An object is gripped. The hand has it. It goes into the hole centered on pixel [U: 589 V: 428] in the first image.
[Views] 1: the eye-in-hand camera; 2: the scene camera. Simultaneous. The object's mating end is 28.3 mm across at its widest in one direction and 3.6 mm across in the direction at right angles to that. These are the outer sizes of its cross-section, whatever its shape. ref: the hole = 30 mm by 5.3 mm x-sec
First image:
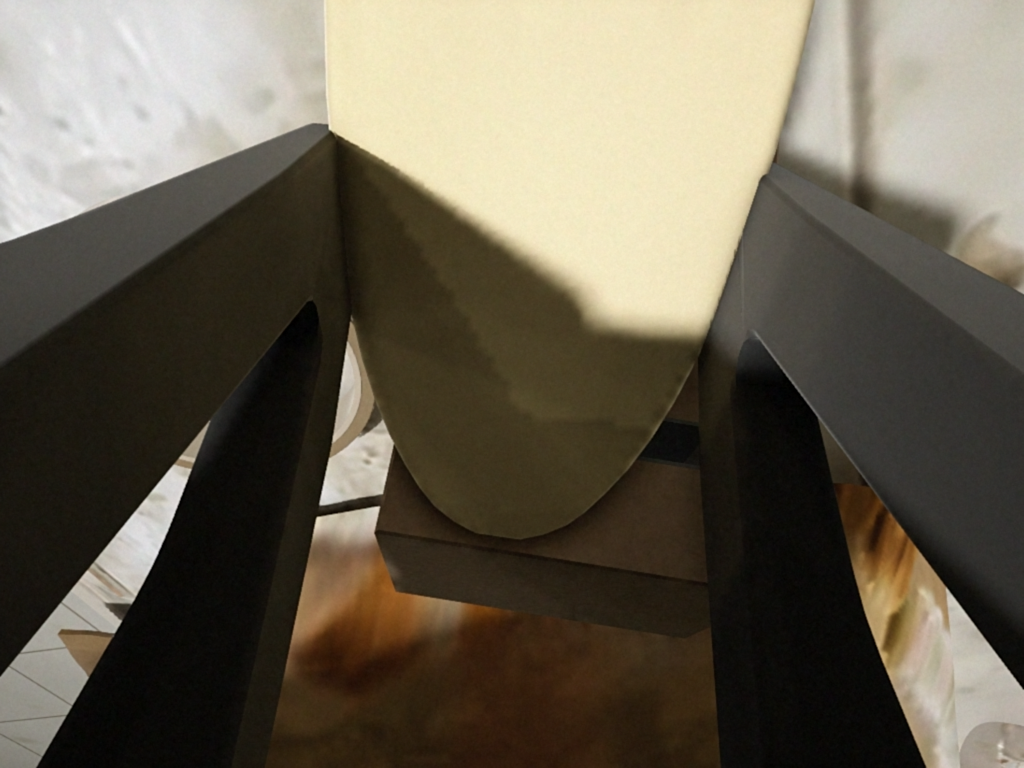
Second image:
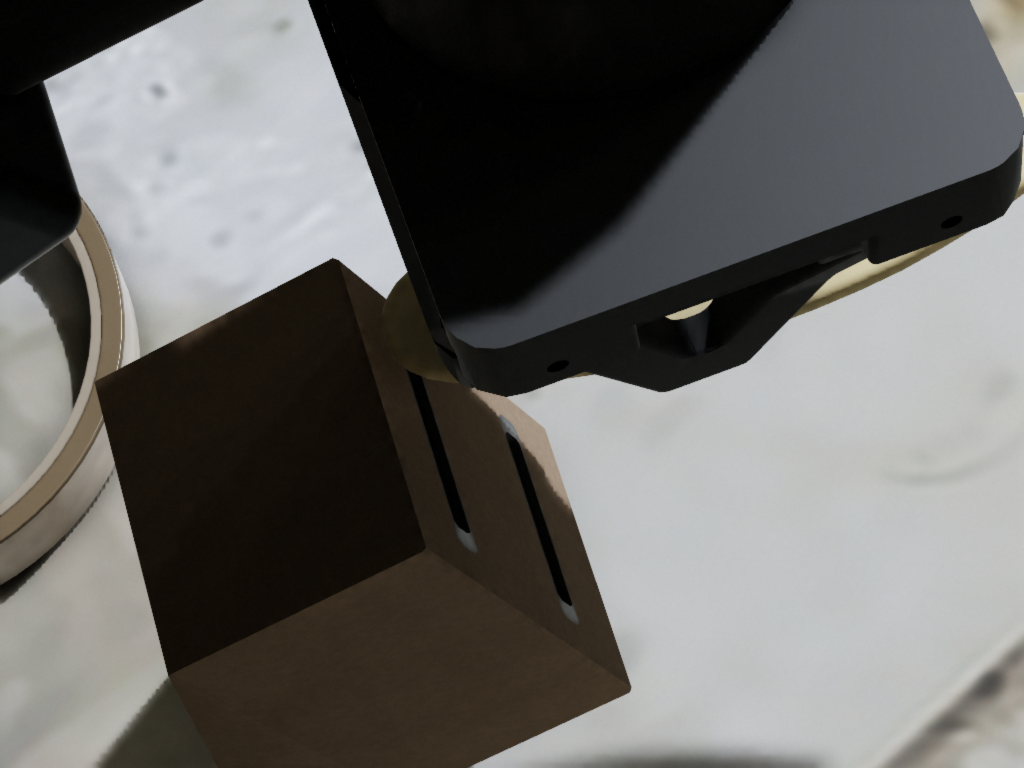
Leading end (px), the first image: [499, 526]
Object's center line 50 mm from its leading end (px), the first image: [548, 129]
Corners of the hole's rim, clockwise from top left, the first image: [476, 390], [706, 427], [704, 466], [469, 428]
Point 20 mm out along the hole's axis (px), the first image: [619, 360]
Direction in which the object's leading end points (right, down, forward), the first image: [-0.08, 0.71, 0.70]
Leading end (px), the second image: [386, 339]
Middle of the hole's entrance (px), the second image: [435, 440]
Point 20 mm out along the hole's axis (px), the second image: [557, 379]
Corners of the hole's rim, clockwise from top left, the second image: [399, 346], [416, 359], [471, 536], [455, 524]
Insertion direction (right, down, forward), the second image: [-0.87, 0.43, 0.25]
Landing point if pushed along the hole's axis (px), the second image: [370, 347]
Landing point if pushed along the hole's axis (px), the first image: [498, 532]
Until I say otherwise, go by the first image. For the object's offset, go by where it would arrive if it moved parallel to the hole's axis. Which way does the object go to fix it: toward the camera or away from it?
Away from the camera, 16.7 mm.
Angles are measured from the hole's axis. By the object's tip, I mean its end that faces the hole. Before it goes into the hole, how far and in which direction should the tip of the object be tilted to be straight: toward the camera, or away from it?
20° away from the camera
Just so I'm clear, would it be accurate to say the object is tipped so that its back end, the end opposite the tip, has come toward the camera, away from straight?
No
